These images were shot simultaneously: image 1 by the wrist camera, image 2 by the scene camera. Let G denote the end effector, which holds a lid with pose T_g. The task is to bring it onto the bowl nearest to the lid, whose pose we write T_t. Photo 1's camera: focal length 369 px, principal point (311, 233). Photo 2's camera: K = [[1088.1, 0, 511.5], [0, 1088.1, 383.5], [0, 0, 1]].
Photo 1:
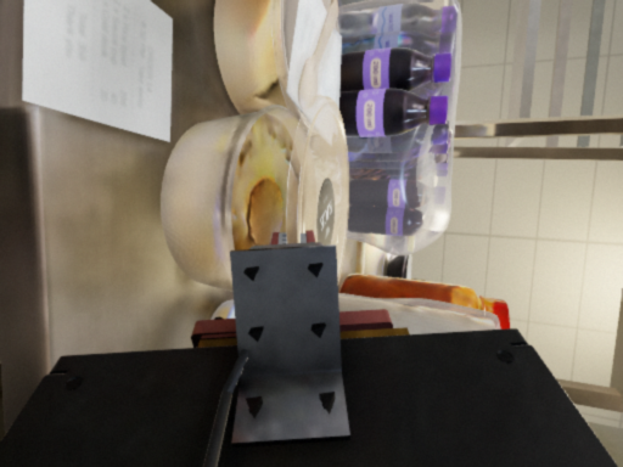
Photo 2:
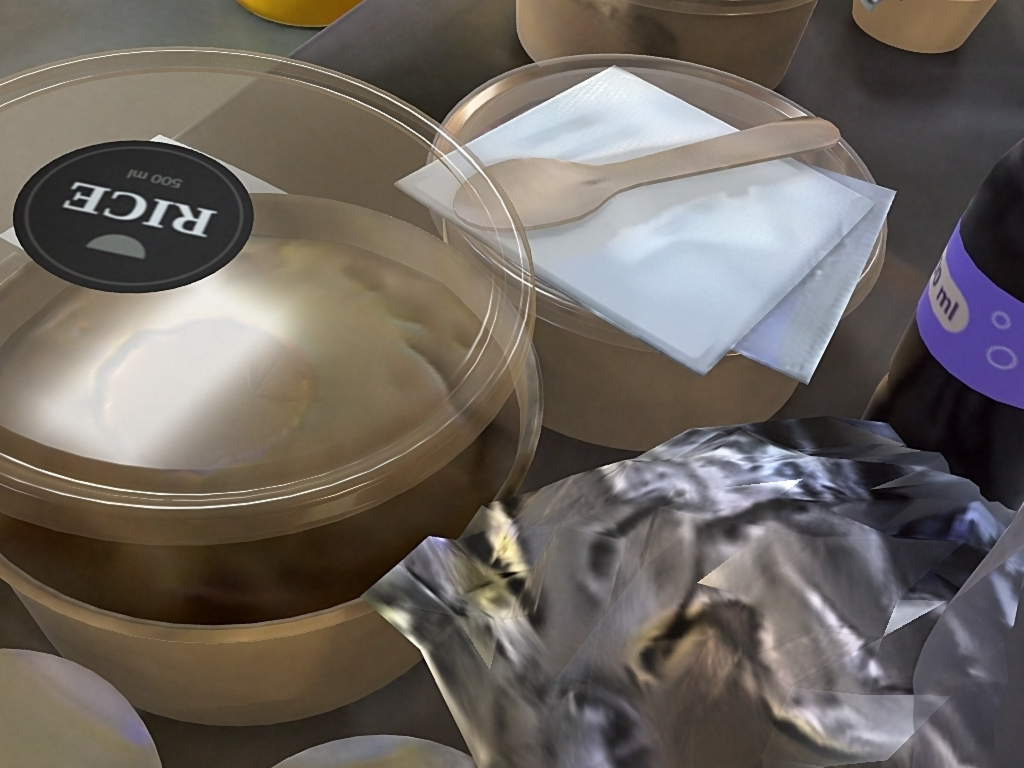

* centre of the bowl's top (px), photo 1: (284, 207)
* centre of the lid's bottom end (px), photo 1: (321, 209)
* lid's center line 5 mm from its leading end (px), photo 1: (328, 209)
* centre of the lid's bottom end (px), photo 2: (208, 258)
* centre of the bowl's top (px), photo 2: (248, 372)
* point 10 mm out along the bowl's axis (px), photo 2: (245, 343)
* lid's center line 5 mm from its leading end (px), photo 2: (207, 241)
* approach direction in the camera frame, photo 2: [-0.10, 0.68, 0.73]
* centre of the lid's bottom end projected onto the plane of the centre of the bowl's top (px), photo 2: (222, 359)
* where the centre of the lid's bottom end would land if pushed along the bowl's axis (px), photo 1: (279, 207)
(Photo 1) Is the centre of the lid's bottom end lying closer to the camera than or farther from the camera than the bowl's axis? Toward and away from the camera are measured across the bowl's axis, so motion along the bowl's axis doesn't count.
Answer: closer
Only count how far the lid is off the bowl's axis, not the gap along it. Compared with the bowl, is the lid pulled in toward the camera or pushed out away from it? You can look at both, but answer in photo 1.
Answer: Pulled in
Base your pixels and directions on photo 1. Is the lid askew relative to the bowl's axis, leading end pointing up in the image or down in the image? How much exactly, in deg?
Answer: 0°
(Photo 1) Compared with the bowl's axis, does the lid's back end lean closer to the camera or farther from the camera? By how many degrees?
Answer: 5° farther
